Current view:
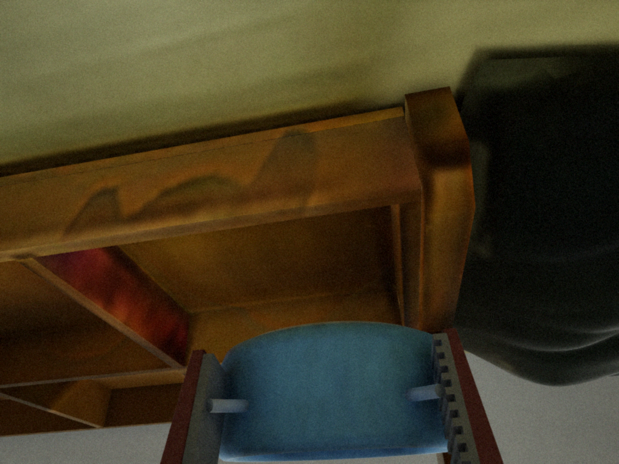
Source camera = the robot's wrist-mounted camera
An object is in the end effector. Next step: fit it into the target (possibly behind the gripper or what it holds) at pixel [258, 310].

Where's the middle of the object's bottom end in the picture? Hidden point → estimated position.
[333, 349]
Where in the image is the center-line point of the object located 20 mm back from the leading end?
[336, 403]
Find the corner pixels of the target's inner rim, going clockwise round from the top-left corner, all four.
[30, 257], [400, 203], [406, 344], [183, 366]
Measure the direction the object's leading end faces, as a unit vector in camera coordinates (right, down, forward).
[-0.04, -0.87, 0.49]
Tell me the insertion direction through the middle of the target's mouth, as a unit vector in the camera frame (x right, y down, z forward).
[-0.03, -0.82, 0.57]
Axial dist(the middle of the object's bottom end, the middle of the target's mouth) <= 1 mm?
No
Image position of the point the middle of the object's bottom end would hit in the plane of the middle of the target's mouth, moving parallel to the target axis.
[330, 303]
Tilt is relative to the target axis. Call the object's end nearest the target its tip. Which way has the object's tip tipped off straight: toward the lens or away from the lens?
Toward the lens, by 6°.
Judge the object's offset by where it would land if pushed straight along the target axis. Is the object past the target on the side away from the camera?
No
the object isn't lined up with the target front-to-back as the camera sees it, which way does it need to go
back, away from the camera
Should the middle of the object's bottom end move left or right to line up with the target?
Left
